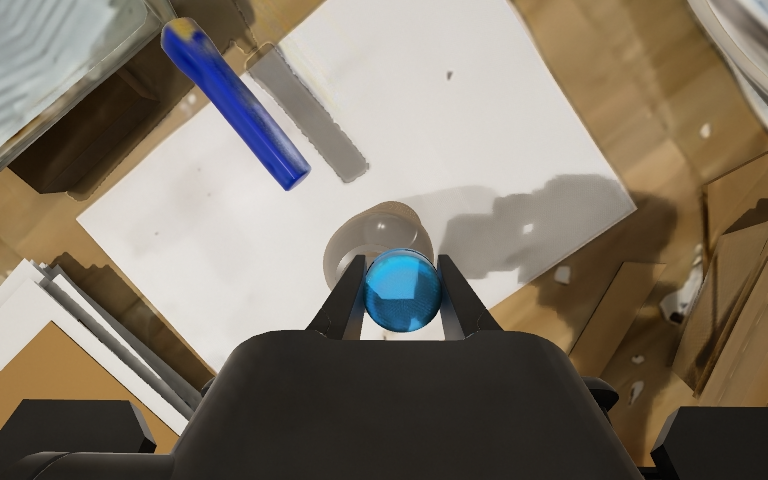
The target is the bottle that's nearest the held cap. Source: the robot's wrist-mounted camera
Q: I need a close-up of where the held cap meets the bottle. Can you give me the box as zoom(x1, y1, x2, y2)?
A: zoom(270, 110, 520, 360)
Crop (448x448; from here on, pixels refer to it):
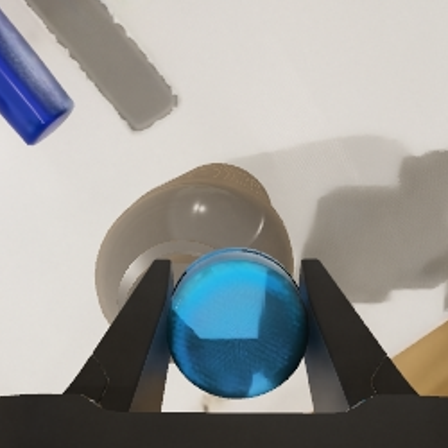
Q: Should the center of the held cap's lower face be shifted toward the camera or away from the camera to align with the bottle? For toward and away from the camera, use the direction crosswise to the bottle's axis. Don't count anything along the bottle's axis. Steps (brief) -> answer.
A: Leading end at (236, 313), bottle at (176, 314)
Gap along the axis ≈ 4.1 mm
Pushed straight on, it lands at (235, 308)
Its miss has a component of 9.8 px toward the camera
Scale that way ≈ 3.92 px/mm
Offset = 9.8 / 3.92 = 2.5 mm
Answer: Away
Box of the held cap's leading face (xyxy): [169, 247, 302, 377]
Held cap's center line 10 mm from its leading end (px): (237, 324)
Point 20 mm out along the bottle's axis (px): (170, 342)
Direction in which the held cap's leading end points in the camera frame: [0.02, -0.13, 0.99]
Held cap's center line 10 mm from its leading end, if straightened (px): (237, 327)
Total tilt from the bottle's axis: 4 degrees
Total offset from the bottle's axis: 14.5 mm
